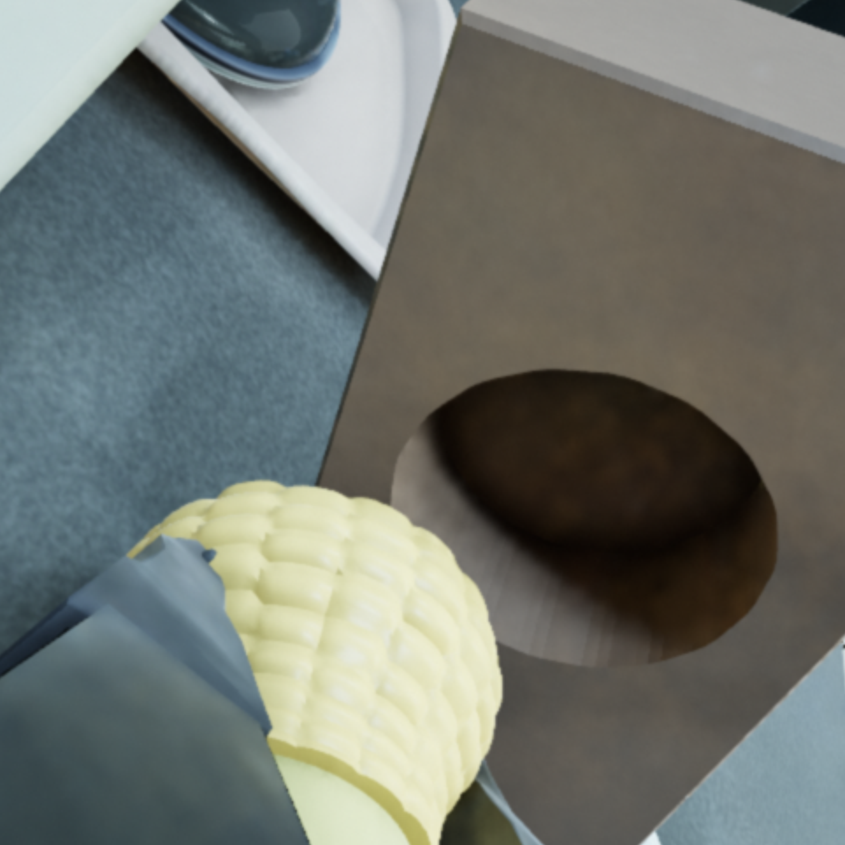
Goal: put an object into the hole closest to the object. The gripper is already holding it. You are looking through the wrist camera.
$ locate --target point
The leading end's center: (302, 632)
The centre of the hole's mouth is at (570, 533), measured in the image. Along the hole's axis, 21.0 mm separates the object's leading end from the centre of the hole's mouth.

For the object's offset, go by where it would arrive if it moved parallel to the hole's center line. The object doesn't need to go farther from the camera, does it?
No, it doesn't.
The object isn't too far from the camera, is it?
Yes, it is.
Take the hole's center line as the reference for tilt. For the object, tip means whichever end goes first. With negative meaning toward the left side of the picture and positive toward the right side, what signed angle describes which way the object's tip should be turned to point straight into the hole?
+11.5°
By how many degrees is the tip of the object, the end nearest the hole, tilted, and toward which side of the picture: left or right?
11.5° to the left
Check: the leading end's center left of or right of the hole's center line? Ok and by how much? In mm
Left, 22.3 mm
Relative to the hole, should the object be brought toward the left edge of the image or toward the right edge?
It should be brought toward the right edge.
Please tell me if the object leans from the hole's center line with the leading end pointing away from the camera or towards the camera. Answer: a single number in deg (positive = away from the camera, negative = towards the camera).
7.3
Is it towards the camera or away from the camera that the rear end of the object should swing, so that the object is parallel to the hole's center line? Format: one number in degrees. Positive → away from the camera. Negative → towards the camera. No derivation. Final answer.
7.3
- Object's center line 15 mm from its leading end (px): (277, 745)
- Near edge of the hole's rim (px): (646, 383)
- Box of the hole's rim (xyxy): [391, 369, 777, 666]
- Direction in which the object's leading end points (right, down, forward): [0.14, -0.56, 0.82]
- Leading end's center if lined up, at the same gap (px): (534, 672)
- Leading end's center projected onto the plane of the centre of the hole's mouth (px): (366, 509)
